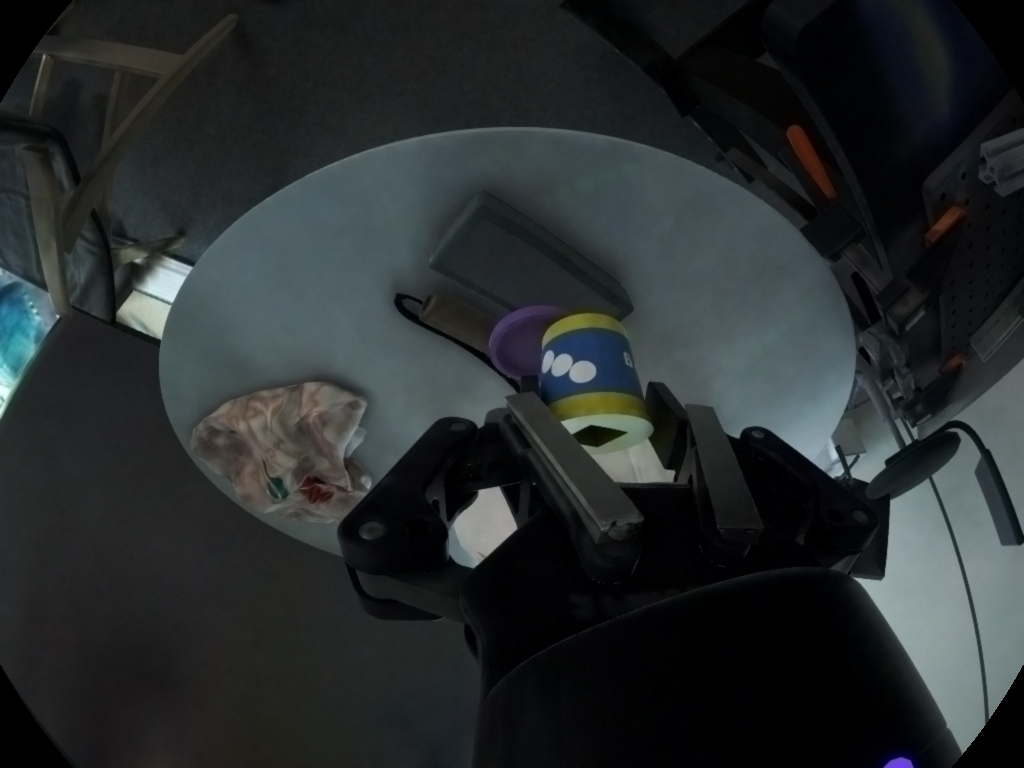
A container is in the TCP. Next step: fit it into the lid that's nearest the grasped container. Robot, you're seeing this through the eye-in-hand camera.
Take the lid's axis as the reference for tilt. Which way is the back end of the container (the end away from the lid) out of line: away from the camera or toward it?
Away from the camera

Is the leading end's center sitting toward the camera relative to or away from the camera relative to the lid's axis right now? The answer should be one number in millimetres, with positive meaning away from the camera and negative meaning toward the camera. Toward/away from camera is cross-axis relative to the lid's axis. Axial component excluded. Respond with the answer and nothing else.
-19.8

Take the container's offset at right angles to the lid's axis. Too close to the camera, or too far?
Too close.

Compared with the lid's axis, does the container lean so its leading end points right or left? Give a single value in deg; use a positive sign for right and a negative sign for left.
4

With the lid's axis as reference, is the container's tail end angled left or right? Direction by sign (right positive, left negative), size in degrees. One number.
-4

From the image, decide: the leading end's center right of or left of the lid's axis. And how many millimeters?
Right, 22.5 mm

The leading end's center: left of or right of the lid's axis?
Right
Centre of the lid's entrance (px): (538, 350)
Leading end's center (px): (584, 337)
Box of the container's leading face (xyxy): [542, 312, 625, 359]
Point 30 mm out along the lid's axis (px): (543, 396)
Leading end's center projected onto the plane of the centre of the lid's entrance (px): (579, 315)
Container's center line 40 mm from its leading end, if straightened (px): (599, 409)
